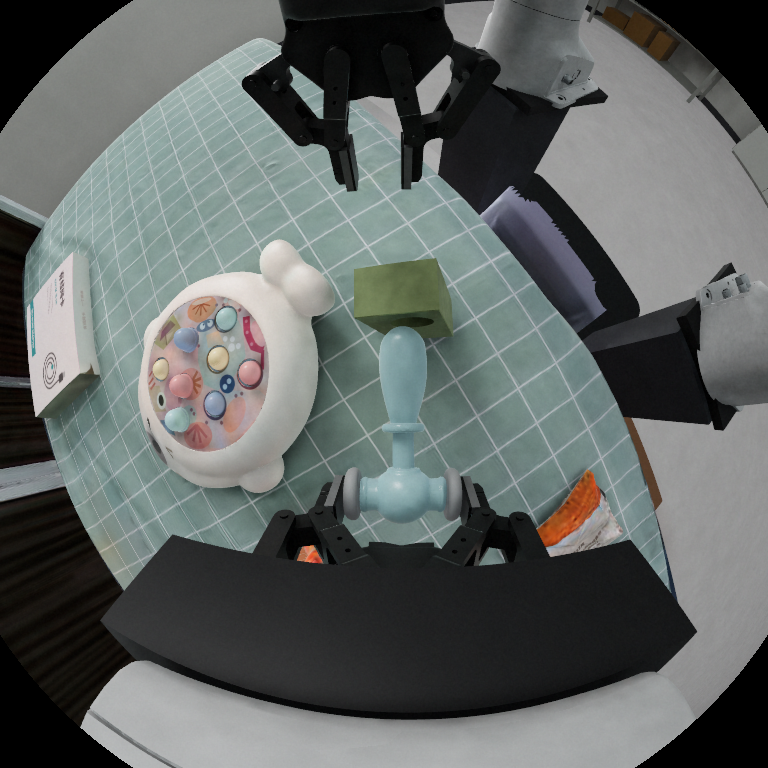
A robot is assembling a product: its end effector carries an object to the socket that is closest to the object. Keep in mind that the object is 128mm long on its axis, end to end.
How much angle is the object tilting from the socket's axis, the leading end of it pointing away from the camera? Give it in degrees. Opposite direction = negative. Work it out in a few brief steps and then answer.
If it were straight, the object would be seen about 78° from end-on
It's seen about 71° from end-on
Its back end leans 78 - 71 = 7° nearer to the camera, so its leading end points further from the camera
So: 7
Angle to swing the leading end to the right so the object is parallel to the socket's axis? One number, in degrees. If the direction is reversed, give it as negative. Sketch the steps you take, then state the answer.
Leading end at [402, 327]
50 mm back along its center line: [402, 402]
If it were straight, that would be at [404, 402]
The difference has a component of 1.6 px to the left
At about 1.55 px/mm, that's 1.6 / 1.55 = 1.0 mm
Its back end leans asin(1.0 / 50) = 1° that way, so its leading end points to the right
So: -1
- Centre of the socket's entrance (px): [411, 322]
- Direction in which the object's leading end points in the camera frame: [0.01, -0.99, 0.14]
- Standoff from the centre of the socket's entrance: 4.6 mm
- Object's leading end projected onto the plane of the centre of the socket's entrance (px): [402, 320]
